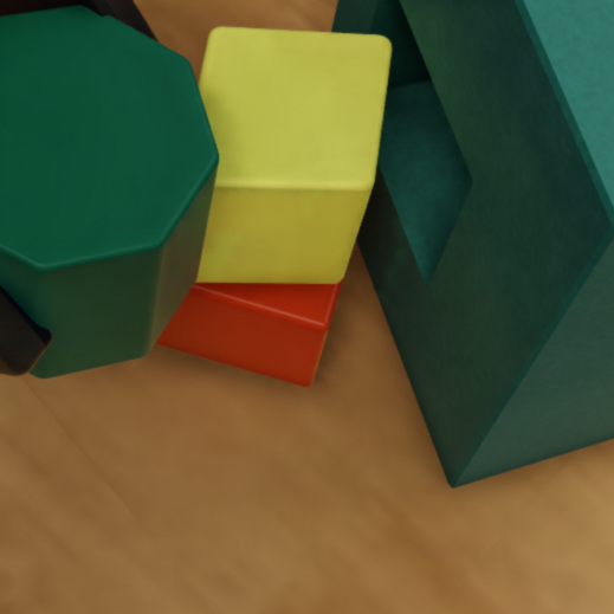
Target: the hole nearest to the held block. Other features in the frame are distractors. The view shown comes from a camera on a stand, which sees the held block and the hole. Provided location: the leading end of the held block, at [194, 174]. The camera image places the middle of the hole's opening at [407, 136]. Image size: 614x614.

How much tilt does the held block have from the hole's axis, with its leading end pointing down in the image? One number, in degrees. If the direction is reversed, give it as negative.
3

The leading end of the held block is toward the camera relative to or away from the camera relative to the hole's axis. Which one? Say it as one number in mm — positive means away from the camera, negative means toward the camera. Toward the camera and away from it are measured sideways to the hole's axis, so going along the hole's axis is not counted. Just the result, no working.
-20.8

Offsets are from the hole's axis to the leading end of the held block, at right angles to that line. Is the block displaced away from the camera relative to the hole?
No

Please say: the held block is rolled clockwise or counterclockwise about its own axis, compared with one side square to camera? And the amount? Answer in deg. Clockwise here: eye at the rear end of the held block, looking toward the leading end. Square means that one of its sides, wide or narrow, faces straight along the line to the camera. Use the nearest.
27 deg counterclockwise

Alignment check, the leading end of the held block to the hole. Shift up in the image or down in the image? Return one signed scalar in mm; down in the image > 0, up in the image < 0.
1.7

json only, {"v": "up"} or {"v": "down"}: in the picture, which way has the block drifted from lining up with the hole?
{"v": "up"}

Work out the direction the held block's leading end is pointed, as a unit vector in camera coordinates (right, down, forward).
[0.92, -0.21, 0.32]

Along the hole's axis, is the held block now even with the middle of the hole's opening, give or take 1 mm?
no

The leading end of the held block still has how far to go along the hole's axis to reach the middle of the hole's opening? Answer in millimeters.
39.0 mm

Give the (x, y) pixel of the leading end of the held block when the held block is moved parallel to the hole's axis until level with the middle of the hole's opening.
[446, 116]

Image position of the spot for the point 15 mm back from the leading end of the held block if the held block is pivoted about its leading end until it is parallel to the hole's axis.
[91, 199]
